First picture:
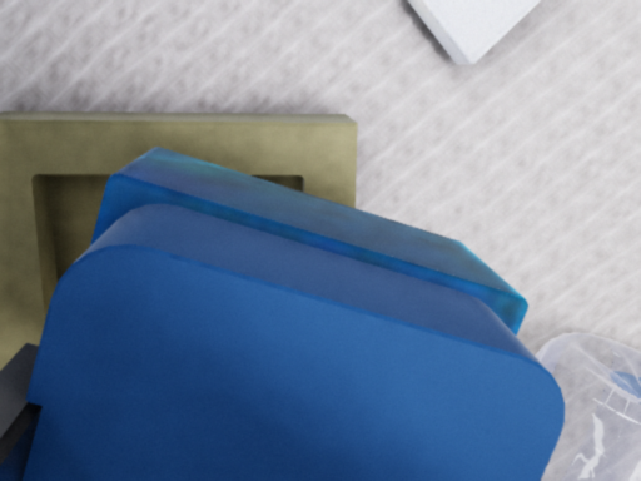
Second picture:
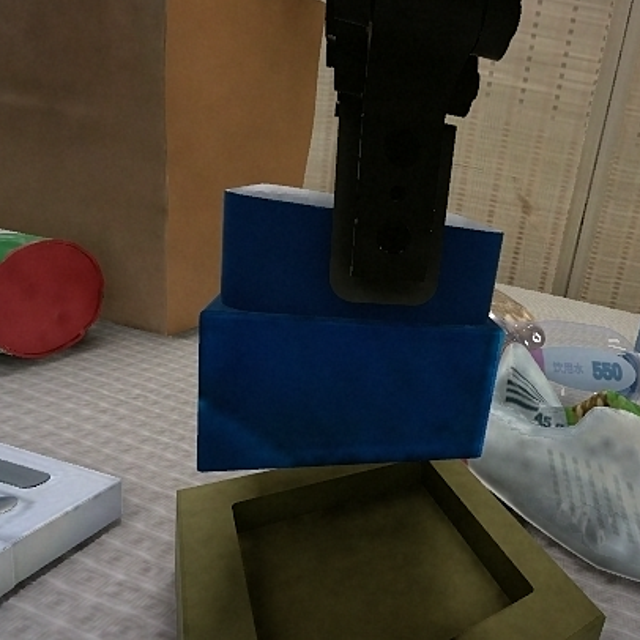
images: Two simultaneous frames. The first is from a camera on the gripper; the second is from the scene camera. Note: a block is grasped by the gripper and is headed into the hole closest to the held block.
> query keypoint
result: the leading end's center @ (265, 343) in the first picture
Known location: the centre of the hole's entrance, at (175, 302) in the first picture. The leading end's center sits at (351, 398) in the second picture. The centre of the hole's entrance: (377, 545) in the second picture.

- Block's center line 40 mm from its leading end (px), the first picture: (264, 450)
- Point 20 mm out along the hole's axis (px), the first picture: (162, 332)
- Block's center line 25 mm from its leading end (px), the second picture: (359, 321)
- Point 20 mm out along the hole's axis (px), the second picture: (386, 485)
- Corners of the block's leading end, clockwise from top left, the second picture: (251, 353), (433, 359), (482, 457), (194, 472)
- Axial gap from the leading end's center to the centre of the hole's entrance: 35.1 mm
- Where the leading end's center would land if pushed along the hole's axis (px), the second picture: (339, 496)
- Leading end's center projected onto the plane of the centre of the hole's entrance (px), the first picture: (267, 288)
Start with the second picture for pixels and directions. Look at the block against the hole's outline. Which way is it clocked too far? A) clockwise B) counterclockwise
A
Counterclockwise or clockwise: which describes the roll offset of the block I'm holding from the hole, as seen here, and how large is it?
Clockwise, 17.6°.
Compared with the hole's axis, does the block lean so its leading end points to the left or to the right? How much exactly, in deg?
Right, 0.8°
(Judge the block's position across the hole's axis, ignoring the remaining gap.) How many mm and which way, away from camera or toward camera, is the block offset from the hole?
19.6 mm away from the camera.
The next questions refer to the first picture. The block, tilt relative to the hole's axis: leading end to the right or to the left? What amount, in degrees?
Left, 0.2°
